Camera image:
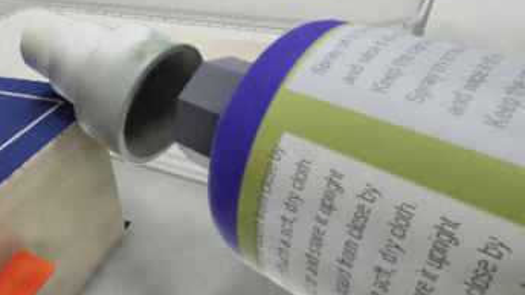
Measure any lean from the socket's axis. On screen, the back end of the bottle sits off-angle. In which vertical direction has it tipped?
Up

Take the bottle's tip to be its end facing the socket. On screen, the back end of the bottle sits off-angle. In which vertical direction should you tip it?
Down

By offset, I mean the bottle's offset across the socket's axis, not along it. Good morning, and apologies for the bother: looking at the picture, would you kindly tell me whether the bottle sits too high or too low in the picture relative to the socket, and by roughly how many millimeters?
Too high, by 4 mm

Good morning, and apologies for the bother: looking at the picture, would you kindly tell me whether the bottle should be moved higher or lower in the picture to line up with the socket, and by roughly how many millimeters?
Lower, by 4 mm

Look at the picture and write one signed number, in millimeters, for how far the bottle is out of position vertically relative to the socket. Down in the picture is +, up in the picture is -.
-4 mm

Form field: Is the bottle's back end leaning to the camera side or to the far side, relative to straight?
The back end leans 9° to the camera side.

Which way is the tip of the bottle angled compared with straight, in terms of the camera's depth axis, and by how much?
Away from the camera, 9°

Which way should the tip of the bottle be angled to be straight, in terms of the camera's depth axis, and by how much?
Toward the camera, 9°

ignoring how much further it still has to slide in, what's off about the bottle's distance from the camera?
it's too far

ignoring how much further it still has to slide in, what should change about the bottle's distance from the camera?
make it closer
